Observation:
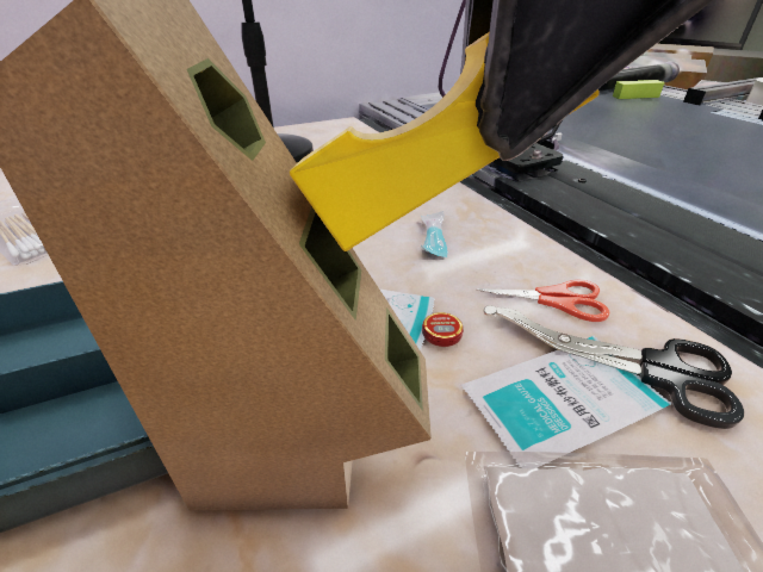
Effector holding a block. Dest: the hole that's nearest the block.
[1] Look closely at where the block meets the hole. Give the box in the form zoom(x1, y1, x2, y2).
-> zoom(130, 40, 510, 420)
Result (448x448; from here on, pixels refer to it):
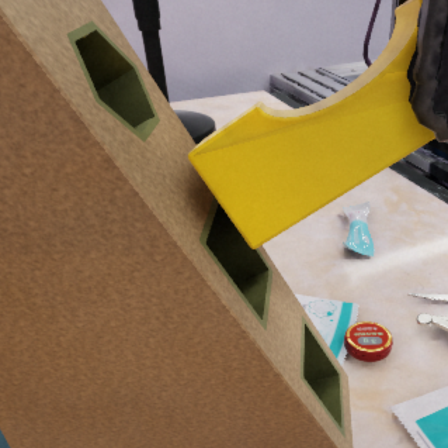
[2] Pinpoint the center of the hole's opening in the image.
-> x=241, y=258
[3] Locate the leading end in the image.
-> x=224, y=194
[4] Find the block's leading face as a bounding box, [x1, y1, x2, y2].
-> [185, 141, 255, 251]
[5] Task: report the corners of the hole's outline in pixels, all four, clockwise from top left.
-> x=220, y=197, x=269, y=269, x=262, y=321, x=205, y=243
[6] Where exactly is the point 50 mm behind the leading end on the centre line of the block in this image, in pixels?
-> x=402, y=78
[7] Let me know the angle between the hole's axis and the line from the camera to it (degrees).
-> 68°
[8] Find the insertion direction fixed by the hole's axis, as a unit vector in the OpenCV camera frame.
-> [-0.89, 0.35, 0.30]
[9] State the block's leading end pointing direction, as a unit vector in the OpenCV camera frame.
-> [-0.85, 0.50, 0.18]
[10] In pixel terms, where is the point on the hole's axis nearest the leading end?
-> x=260, y=249
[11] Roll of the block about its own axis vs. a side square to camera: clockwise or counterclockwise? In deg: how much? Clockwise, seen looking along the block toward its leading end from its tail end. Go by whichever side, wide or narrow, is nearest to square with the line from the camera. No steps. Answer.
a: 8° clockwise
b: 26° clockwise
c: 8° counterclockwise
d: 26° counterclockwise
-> c
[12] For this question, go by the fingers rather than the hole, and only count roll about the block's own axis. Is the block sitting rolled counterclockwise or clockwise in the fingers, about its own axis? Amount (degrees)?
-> 0°
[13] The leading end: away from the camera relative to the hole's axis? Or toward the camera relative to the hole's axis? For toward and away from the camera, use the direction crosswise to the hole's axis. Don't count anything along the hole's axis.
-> Toward
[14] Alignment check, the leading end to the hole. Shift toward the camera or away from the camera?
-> Away
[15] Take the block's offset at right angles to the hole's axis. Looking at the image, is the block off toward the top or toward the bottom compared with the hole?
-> It's off toward the top of the image.
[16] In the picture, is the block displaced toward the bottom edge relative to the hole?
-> No
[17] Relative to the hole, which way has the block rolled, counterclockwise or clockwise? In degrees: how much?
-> Clockwise, 10°
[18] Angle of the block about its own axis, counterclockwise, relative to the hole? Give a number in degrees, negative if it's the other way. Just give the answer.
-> -10
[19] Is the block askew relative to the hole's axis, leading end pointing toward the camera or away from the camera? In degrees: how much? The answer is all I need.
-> Toward, 8°
